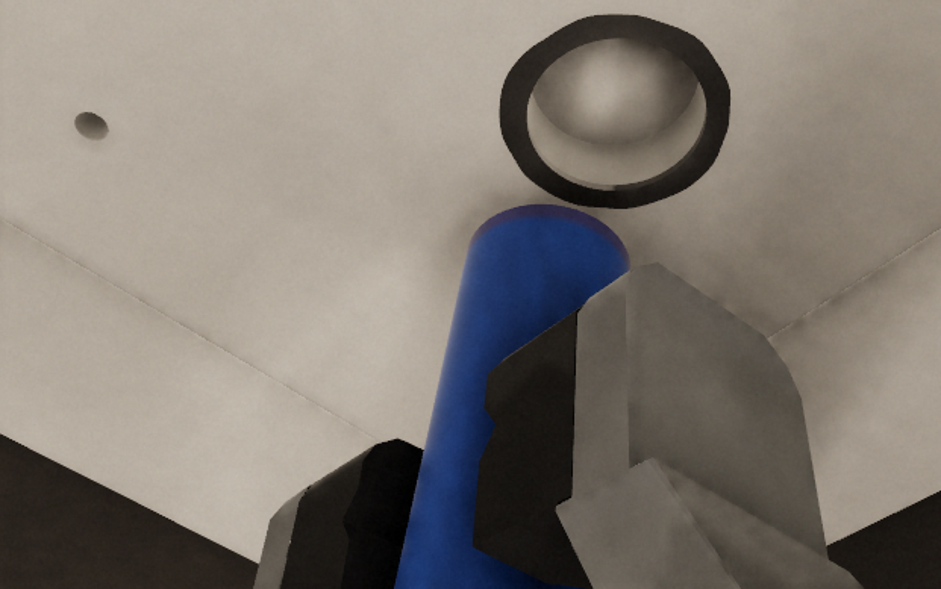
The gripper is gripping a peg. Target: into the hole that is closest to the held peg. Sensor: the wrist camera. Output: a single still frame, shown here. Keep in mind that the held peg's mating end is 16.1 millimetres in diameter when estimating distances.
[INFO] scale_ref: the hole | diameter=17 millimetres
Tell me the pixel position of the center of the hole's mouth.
(615, 118)
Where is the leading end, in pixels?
(548, 264)
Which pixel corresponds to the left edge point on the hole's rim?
(526, 119)
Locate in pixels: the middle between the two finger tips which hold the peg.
(510, 415)
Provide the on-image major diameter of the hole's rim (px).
180 px
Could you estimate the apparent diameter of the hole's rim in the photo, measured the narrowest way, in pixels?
151 px
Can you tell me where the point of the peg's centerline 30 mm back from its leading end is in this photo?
(511, 525)
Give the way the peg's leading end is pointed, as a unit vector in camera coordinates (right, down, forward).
[0.14, -0.69, 0.71]
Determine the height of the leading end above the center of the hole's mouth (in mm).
9 mm
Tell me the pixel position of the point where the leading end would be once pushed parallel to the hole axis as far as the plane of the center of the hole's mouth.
(550, 210)
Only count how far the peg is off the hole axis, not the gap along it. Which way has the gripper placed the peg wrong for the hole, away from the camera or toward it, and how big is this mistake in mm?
Away from the camera, 11 mm.
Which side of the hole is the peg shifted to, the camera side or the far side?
The far side, 11 mm.
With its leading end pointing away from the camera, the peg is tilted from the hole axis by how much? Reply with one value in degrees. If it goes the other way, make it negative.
-2
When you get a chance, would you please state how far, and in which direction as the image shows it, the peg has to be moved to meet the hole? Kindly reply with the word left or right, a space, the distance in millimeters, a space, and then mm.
right 6 mm
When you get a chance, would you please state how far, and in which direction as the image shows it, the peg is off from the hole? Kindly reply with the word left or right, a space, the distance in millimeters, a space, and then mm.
left 6 mm
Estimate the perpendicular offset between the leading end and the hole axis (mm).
13 mm
